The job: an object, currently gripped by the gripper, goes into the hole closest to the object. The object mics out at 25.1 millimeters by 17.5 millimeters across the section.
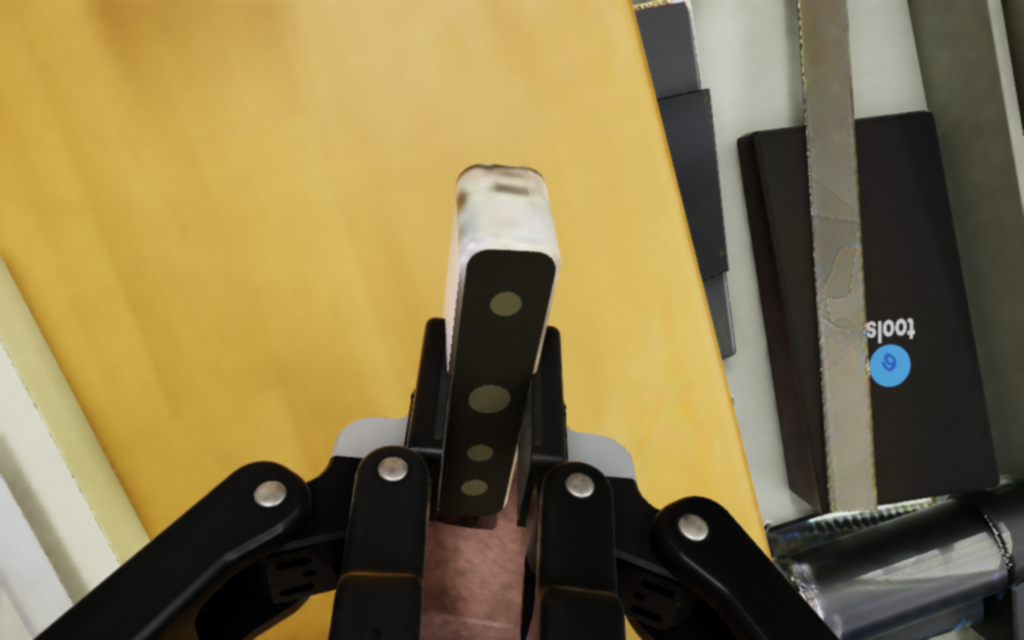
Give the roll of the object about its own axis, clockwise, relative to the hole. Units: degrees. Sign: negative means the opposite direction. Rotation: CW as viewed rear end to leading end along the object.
-7

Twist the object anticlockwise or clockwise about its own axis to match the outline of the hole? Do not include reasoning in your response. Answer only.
Clockwise

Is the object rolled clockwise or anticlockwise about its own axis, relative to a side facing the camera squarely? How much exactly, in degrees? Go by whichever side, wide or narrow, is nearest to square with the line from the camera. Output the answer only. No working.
Anticlockwise, 10 deg

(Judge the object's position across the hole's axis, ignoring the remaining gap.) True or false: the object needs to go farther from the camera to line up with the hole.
True

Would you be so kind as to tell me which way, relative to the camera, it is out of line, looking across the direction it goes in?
Toward the camera

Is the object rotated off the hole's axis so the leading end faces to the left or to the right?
Right

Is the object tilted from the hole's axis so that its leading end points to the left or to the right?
Right

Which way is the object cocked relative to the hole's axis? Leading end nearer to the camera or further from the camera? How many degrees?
Further, 9 deg

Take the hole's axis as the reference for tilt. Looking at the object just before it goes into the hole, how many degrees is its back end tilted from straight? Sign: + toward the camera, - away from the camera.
+9°

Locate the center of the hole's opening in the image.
(463, 486)

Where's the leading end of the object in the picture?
(466, 474)

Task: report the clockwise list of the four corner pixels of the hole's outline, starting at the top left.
(432, 444), (498, 456), (496, 532), (422, 520)

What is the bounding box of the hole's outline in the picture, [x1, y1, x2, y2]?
[422, 444, 498, 532]

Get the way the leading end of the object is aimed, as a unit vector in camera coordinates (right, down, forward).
[-0.13, 0.73, 0.67]

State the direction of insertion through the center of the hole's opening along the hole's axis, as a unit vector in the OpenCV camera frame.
[-0.23, 0.80, 0.55]

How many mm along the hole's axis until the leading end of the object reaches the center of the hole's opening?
7 mm

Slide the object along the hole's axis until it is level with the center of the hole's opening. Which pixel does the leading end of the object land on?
(461, 493)

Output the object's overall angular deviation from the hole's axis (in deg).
10 deg
